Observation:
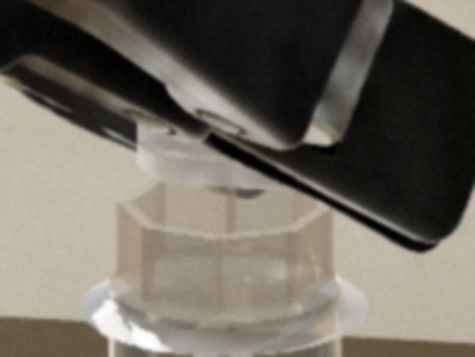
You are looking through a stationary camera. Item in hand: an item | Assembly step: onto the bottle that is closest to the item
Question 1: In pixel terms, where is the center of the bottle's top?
(224, 203)
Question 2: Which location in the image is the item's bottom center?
(269, 160)
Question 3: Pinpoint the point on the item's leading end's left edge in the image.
(137, 162)
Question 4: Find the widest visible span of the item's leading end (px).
264 px
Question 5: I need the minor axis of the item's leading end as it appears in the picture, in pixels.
55 px
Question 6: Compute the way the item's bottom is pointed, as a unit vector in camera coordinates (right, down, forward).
[0.02, 0.98, 0.17]
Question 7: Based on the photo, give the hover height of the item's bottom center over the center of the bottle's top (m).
0.0049 m
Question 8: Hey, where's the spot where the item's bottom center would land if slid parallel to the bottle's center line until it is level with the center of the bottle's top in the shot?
(269, 203)
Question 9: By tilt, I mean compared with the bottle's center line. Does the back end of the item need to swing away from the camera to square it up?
No
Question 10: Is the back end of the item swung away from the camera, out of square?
Yes
